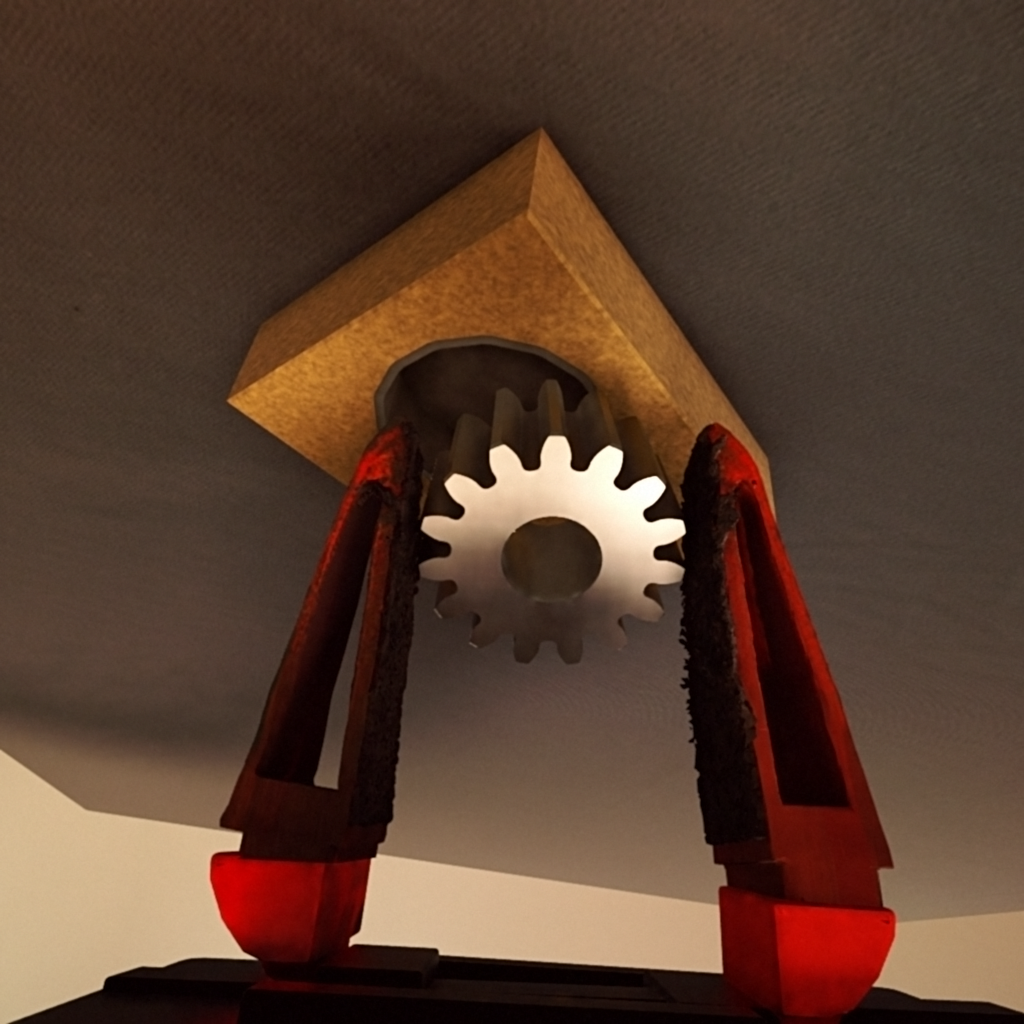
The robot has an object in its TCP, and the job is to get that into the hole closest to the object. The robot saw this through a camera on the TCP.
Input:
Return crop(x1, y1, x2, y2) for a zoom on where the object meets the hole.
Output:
crop(290, 200, 890, 800)
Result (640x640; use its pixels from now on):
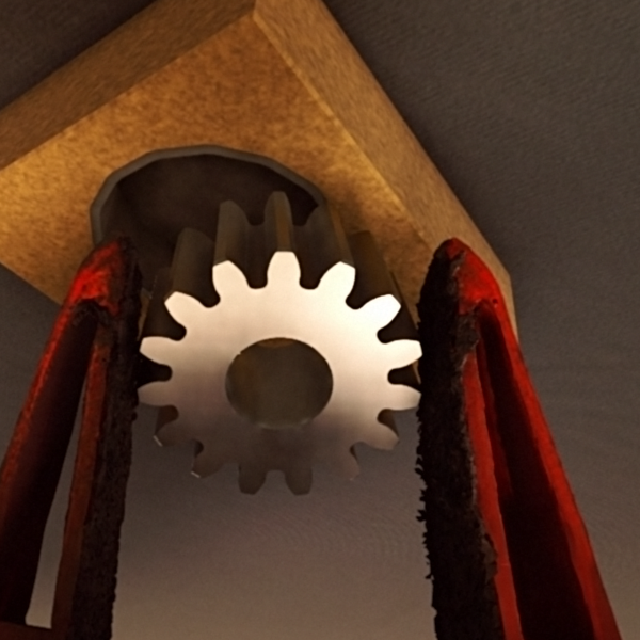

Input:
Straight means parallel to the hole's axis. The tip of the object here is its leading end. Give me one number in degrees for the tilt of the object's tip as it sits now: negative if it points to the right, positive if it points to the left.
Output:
+3°

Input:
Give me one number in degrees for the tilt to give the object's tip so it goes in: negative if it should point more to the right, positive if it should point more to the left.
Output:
-3°

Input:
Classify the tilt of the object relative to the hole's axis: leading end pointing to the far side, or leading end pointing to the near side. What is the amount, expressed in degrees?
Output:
27° to the far side

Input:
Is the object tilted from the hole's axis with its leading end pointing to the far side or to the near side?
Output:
far side
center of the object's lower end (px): [274, 308]
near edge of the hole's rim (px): [222, 154]
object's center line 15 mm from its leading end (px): [276, 350]
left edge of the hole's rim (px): [99, 229]
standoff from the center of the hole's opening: 13.2 mm
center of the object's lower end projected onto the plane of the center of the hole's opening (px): [279, 251]
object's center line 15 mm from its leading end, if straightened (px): [267, 381]
